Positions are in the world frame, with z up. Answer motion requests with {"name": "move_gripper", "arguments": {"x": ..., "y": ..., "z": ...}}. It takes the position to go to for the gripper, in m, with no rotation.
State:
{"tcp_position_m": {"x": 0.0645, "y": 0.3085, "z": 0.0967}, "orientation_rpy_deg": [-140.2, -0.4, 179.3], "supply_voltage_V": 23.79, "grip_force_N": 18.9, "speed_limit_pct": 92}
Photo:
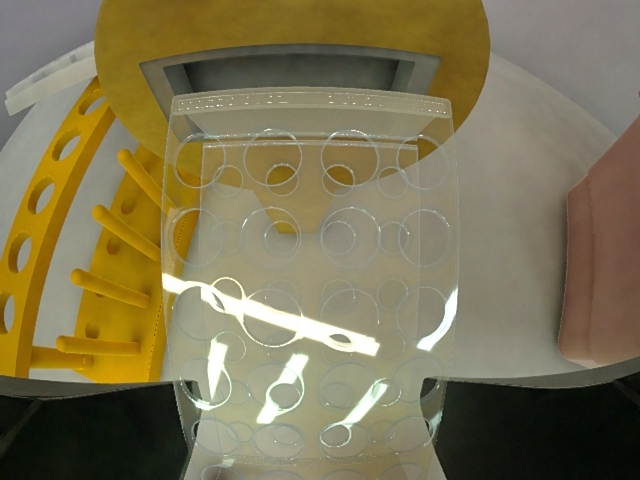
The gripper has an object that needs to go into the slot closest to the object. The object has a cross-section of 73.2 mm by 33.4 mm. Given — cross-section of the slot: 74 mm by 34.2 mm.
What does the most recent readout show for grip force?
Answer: 18.9 N
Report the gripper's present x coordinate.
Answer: 0.0645
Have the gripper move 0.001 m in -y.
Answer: {"name": "move_gripper", "arguments": {"x": 0.0645, "y": 0.3075, "z": 0.0967}}
